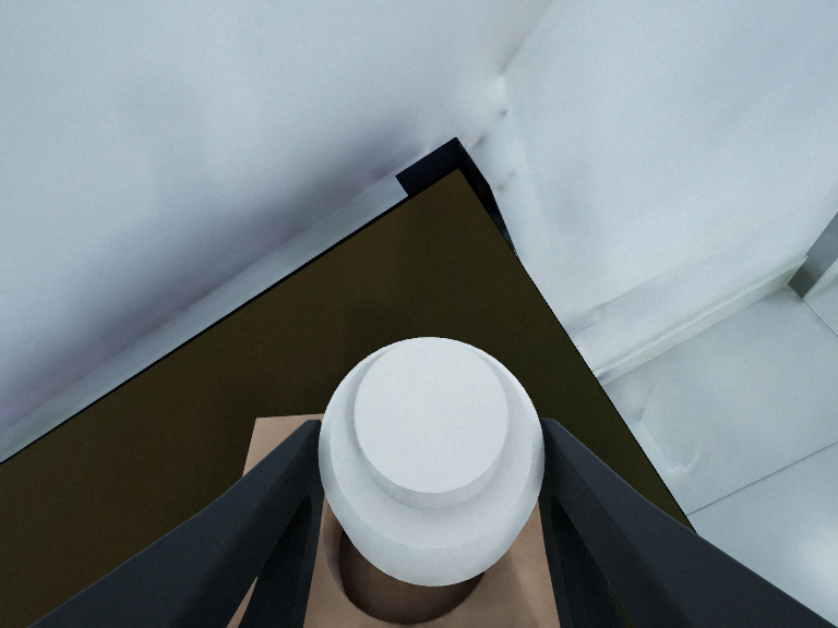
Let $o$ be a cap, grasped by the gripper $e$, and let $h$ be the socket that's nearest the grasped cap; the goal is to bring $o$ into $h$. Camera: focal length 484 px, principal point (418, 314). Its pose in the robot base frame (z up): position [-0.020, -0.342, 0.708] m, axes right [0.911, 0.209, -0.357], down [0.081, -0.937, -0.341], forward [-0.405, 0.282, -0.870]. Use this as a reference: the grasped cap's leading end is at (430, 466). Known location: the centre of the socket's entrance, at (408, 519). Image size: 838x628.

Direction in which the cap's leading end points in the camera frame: [0.03, 0.55, 0.83]
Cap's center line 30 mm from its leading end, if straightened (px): (420, 390)
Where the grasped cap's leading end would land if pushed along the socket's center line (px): (437, 518)
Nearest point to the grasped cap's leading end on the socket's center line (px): (395, 468)
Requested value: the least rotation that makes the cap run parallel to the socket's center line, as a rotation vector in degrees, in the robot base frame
[-8, -5, 4]
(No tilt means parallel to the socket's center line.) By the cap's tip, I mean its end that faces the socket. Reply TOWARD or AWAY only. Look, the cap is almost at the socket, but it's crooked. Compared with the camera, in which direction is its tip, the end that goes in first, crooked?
AWAY
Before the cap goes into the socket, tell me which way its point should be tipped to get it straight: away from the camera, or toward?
Toward
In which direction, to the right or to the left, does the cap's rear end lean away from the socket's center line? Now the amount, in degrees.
Right, 1.1°
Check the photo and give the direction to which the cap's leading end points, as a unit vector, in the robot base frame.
[-0.27, -0.28, -0.92]
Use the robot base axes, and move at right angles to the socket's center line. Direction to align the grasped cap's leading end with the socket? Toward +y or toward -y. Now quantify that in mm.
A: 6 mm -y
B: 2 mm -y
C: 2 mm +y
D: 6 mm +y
B
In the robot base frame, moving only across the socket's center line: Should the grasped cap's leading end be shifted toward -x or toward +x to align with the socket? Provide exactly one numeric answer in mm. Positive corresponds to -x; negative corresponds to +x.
7
